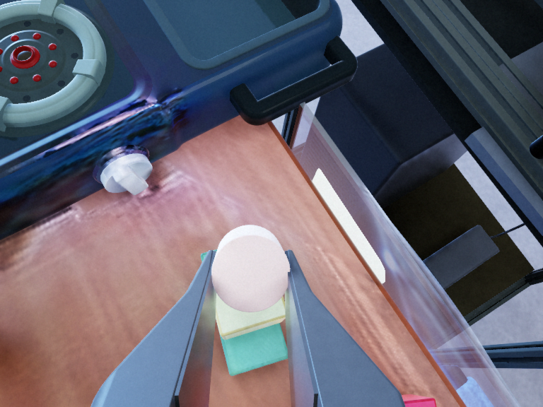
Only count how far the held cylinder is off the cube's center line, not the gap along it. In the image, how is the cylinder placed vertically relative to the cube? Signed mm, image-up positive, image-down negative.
+13.7 mm
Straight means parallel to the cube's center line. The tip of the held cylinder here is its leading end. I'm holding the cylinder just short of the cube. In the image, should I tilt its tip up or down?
Down
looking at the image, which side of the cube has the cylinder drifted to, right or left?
right
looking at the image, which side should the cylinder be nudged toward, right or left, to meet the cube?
left
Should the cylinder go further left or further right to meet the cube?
left
